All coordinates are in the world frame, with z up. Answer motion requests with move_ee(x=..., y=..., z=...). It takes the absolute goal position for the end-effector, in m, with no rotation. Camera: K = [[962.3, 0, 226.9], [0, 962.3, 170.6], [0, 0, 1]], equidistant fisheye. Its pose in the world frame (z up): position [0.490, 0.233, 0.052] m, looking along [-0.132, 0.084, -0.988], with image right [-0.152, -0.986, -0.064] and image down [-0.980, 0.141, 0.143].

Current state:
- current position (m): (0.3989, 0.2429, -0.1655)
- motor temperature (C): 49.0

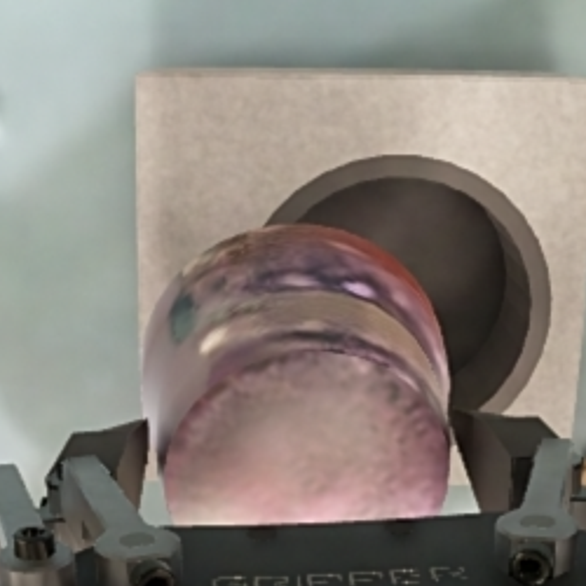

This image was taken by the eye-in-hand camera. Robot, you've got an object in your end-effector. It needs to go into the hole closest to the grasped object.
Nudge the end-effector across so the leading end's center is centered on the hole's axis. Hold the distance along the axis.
move_ee(x=0.3998, y=0.2108, z=-0.1655)
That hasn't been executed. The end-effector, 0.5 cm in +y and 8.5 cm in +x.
move_ee(x=0.4839, y=0.2479, z=-0.1655)
